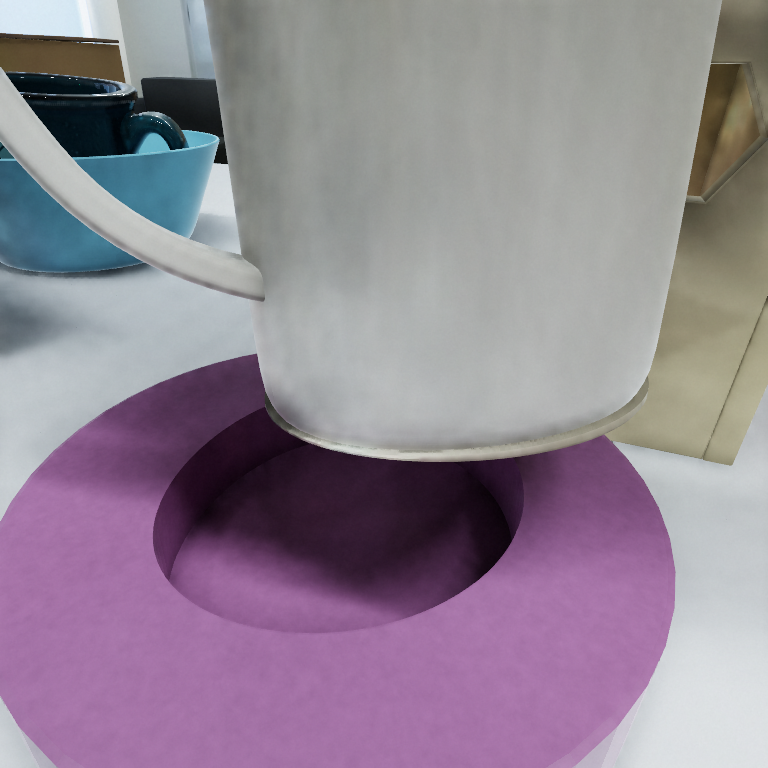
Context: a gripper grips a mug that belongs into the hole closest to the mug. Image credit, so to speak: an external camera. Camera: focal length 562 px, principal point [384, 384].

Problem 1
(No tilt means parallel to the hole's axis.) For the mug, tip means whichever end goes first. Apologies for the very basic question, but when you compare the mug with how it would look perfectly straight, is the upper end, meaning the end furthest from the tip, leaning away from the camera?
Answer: Yes
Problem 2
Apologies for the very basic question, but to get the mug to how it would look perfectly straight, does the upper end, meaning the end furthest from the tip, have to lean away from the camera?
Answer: No
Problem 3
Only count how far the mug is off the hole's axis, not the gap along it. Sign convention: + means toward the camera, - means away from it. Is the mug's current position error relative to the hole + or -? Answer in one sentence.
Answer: The error is -.
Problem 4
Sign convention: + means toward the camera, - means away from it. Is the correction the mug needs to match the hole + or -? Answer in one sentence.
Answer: The correction is +.
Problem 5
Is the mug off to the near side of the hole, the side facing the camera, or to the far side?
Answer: far
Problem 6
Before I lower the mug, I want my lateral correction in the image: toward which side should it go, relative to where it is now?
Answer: The left.
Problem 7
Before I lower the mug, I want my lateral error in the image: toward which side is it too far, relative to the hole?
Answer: The right.
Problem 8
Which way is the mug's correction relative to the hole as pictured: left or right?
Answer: Left
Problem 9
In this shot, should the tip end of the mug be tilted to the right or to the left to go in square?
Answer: It should be tilted to the left.
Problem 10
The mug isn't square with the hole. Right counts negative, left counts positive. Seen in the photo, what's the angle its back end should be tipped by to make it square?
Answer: -3°
